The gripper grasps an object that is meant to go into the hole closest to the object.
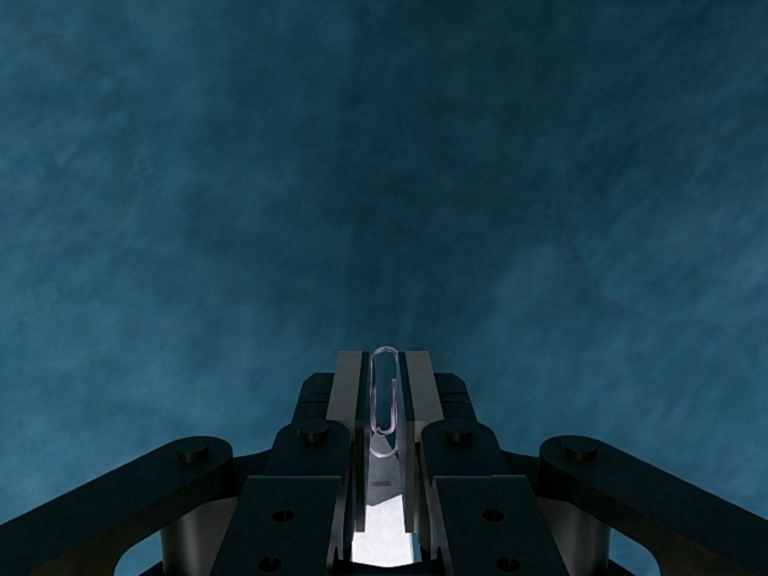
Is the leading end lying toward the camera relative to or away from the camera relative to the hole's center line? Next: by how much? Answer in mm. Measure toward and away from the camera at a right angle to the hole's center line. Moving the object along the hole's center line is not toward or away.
away, 5 mm
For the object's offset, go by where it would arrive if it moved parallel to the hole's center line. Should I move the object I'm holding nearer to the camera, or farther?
I should move it nearer.
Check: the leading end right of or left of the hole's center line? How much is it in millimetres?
right, 3 mm
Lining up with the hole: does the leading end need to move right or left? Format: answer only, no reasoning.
left
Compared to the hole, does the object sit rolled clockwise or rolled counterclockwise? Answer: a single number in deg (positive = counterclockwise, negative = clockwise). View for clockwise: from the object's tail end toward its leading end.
3
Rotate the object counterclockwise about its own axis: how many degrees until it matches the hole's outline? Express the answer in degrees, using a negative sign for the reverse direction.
-3
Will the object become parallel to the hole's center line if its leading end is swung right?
yes
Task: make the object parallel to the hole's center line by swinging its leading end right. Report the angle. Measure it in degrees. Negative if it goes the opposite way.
5
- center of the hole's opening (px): (374, 484)
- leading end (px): (383, 457)
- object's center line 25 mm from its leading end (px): (383, 362)
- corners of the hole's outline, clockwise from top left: (356, 482), (393, 480), (392, 485), (355, 487)
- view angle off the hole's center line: 54 degrees
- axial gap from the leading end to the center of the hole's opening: 4 mm
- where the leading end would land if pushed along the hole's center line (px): (385, 470)
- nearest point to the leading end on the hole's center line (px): (372, 470)
